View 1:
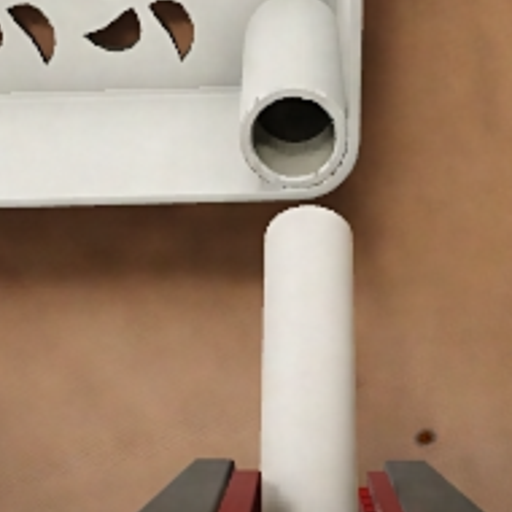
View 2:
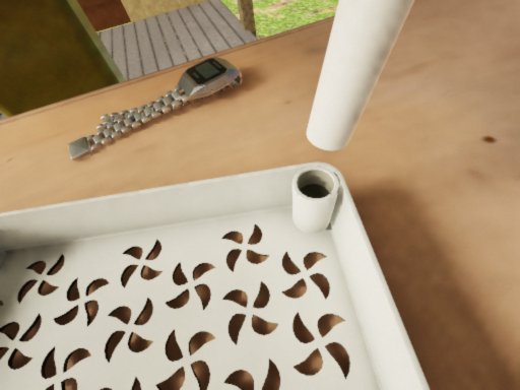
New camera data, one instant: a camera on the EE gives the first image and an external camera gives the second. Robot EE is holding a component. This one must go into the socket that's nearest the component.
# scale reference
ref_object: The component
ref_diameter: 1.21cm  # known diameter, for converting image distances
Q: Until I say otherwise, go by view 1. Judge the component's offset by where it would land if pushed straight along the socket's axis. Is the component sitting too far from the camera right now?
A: Yes

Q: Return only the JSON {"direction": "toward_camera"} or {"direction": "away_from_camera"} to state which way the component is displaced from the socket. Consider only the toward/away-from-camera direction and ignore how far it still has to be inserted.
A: {"direction": "away_from_camera"}

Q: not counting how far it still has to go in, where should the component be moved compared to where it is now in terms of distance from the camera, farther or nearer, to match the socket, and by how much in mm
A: nearer, 2.2 mm

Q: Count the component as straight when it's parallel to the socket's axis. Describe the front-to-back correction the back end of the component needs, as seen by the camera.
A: Leaning toward the camera

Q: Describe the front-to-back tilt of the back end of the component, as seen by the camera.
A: Leaning away from the camera

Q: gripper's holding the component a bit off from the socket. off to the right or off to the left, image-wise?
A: to the right

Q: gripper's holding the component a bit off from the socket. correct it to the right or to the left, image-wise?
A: to the left
